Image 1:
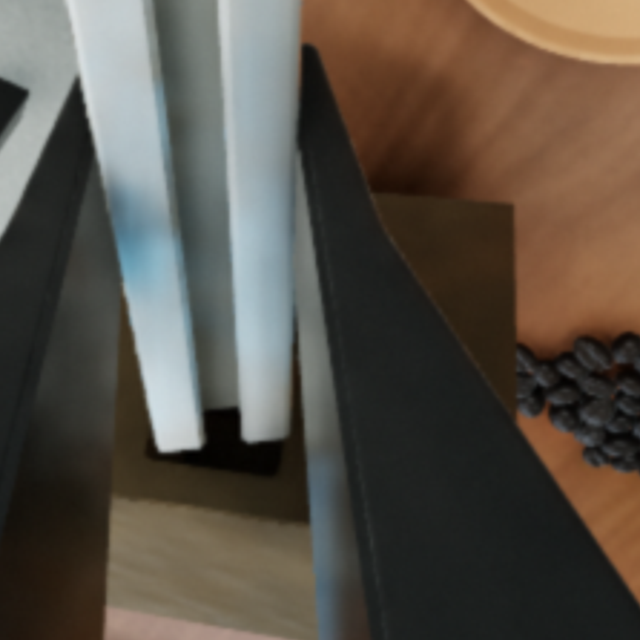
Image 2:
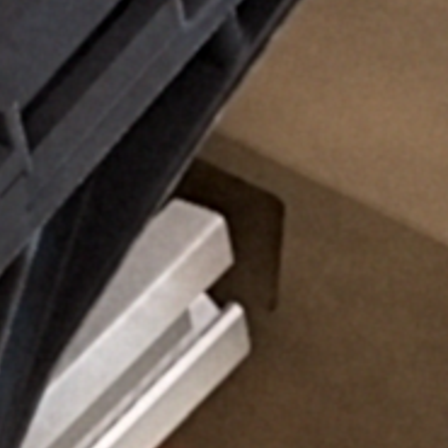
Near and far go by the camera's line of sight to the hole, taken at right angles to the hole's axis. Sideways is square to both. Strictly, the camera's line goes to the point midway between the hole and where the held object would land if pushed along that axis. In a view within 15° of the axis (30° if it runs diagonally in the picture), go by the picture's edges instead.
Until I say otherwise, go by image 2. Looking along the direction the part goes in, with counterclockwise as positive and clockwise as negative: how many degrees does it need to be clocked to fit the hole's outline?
-17°
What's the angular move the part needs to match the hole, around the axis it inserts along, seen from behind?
17 degrees clockwise
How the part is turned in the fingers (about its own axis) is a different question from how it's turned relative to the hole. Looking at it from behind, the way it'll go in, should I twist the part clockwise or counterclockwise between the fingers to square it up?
clockwise
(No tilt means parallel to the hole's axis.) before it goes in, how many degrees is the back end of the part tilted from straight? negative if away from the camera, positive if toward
+2°
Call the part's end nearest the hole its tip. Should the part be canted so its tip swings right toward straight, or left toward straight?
Left
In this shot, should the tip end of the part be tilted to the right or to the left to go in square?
It should be tilted to the left.
